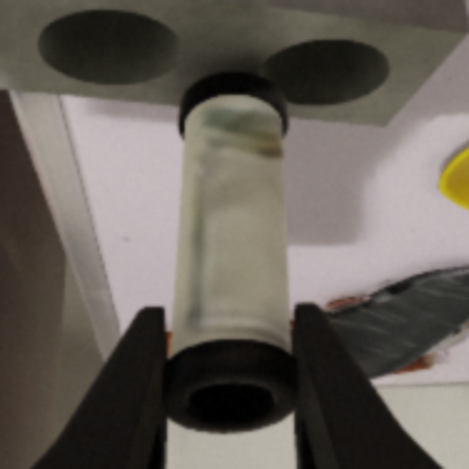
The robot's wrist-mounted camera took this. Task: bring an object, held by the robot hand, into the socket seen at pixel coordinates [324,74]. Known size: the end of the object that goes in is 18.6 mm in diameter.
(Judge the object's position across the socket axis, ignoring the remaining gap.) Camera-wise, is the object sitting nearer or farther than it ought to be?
farther
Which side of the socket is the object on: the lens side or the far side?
the far side
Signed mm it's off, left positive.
15.8 mm
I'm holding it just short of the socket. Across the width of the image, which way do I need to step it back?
To the right.
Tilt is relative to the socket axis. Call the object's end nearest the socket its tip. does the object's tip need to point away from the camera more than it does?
no
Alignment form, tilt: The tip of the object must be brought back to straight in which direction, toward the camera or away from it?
The tip must be brought back 15° toward the camera.
